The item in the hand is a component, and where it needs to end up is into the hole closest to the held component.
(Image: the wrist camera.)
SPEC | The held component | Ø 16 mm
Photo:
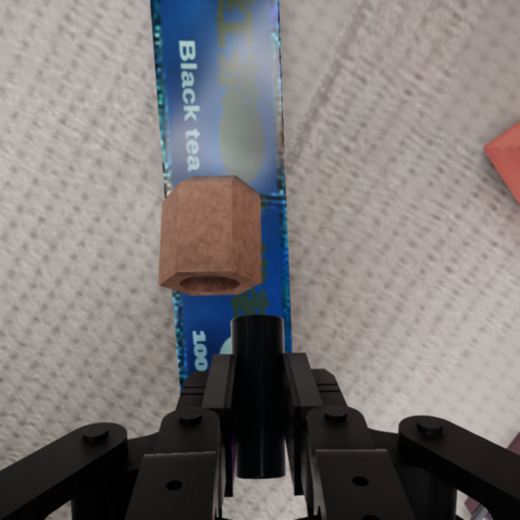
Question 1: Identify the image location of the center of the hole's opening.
(209, 284)
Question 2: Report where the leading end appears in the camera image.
(257, 319)
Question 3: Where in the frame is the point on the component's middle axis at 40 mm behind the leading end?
(260, 461)
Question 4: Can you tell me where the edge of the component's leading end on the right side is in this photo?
(283, 319)
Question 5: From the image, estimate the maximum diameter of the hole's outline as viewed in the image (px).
60 px
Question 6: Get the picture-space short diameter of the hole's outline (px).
16 px
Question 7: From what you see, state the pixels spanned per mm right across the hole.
3.1
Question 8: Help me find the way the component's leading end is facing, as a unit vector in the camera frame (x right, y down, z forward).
[-0.02, -0.95, 0.30]
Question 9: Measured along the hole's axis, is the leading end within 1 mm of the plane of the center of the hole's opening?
no
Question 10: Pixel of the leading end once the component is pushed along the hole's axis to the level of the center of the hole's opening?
(256, 274)
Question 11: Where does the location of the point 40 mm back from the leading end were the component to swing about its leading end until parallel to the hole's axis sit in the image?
(258, 461)
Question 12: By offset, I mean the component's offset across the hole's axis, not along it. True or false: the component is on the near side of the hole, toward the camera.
True
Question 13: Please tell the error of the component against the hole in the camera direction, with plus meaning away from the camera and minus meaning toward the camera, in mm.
-11.3 mm
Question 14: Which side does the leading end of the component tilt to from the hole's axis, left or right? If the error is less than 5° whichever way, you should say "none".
none
